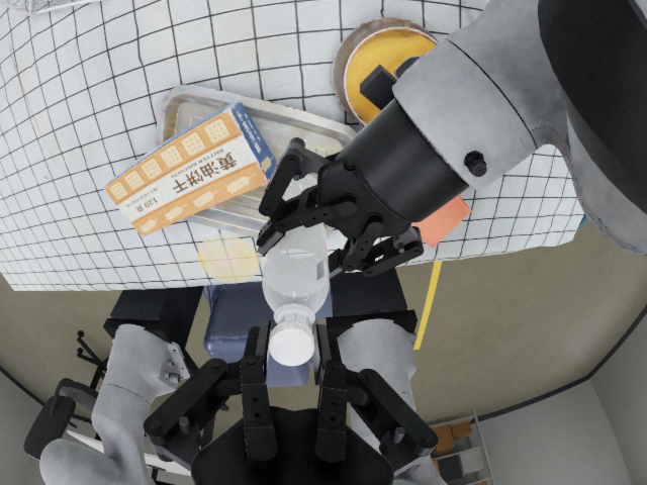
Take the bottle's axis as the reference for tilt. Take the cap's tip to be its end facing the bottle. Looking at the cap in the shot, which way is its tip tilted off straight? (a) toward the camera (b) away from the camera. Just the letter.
b
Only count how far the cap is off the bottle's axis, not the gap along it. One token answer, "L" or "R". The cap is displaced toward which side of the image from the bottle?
L
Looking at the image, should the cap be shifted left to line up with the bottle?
No
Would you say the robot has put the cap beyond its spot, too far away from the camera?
No
